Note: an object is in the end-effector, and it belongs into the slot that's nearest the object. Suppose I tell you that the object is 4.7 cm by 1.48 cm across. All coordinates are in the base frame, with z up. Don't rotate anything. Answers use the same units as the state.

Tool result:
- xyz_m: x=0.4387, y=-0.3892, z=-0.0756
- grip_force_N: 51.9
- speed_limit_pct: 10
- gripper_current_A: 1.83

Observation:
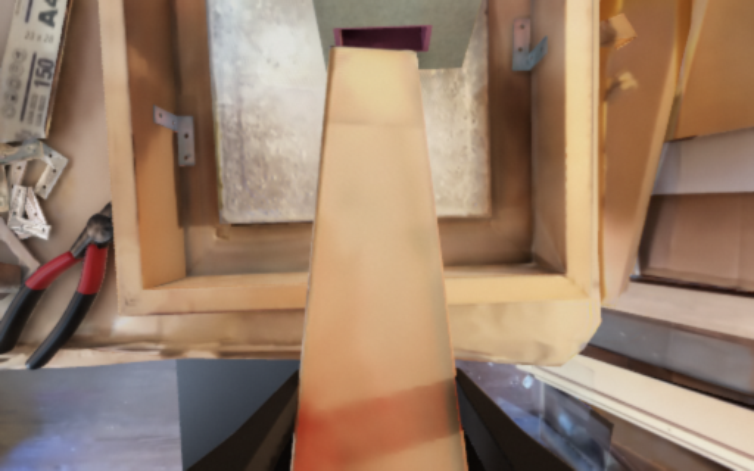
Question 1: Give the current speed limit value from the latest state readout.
10%
